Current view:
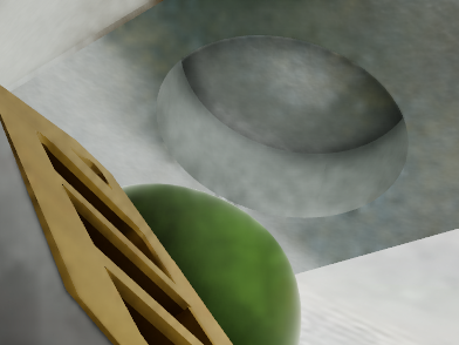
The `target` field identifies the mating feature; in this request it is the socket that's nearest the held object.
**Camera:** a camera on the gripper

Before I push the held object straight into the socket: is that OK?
Not yet. Swing the held object's back end 5° to the far side, pivoting on its leading end. Shift the held object 7 mm right. Then guide it straight in.

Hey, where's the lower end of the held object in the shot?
[182, 259]

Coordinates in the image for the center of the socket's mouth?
[279, 136]

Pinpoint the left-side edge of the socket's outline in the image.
[156, 100]

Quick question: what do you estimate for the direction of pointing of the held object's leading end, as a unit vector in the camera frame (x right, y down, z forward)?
[0.20, -0.77, 0.61]

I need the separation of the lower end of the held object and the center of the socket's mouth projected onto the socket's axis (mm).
22 mm

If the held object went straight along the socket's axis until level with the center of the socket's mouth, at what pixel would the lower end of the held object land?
[226, 117]
